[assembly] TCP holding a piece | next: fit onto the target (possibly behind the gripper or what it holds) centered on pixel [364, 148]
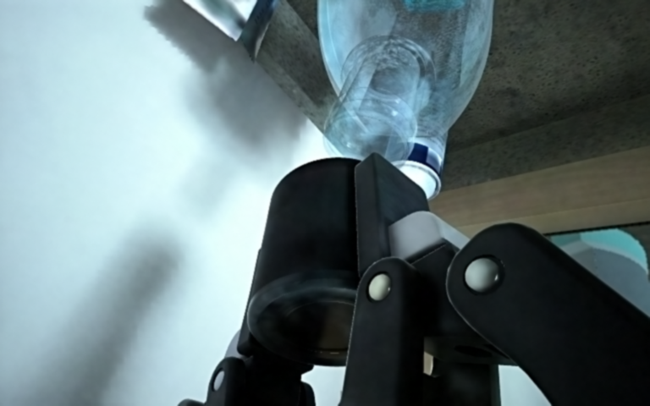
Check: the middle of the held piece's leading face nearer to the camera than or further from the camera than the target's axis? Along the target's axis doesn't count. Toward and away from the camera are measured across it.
Nearer
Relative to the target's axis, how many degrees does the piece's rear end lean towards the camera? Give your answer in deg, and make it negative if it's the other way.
14.9
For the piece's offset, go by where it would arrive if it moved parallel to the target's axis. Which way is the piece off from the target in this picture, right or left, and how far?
Left, 2 mm
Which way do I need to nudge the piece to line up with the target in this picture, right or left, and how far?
Right, 2 mm
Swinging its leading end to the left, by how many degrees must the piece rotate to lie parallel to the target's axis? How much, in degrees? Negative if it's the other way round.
-11.1
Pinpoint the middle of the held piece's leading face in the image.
(336, 209)
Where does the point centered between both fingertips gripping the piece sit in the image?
(332, 216)
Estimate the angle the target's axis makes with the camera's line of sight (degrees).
47.1
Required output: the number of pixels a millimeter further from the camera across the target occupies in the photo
1.8
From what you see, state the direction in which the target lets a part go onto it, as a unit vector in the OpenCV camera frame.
[0.29, -0.79, 0.54]
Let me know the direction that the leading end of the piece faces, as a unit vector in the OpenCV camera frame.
[0.06, -0.67, 0.74]
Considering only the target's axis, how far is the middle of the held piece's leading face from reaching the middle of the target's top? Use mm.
35 mm
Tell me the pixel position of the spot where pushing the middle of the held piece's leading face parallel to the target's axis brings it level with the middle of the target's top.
(362, 134)
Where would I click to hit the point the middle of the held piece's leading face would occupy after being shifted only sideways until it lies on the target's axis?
(340, 222)
